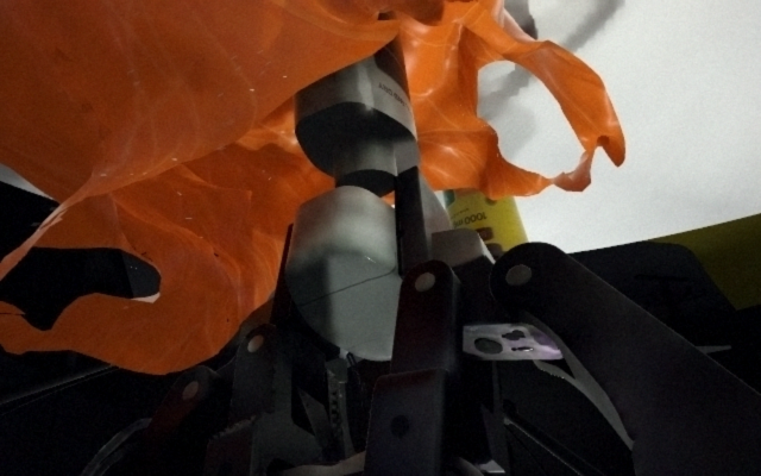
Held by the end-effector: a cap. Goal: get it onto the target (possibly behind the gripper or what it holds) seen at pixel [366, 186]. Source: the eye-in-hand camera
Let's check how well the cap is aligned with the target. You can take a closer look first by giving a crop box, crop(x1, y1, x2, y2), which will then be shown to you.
crop(230, 110, 490, 370)
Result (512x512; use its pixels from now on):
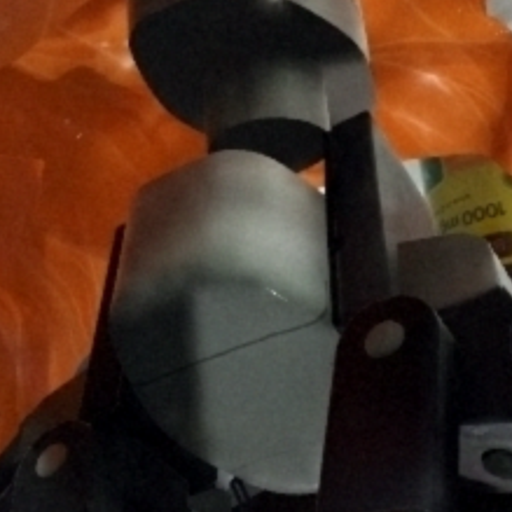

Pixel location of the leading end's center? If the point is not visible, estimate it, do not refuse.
(268, 278)

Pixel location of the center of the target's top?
(269, 151)

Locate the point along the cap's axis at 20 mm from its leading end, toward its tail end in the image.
(265, 392)

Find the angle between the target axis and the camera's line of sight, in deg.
61 deg

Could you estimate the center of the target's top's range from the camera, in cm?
13.0 cm

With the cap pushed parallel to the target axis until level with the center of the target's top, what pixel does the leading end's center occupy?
(257, 164)

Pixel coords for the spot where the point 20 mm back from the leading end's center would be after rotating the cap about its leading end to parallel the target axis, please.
(282, 420)

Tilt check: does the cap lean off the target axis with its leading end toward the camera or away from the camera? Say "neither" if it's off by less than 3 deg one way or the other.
Away

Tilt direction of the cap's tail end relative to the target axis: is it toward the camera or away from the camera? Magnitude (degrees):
Toward, 24 deg

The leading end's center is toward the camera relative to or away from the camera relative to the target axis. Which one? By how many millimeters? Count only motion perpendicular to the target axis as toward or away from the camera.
Away, 4 mm

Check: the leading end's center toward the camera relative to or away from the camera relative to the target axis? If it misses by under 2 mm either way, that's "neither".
Away

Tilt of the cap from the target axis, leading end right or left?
Right

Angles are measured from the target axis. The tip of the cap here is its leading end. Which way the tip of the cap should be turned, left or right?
It should be turned to the left.
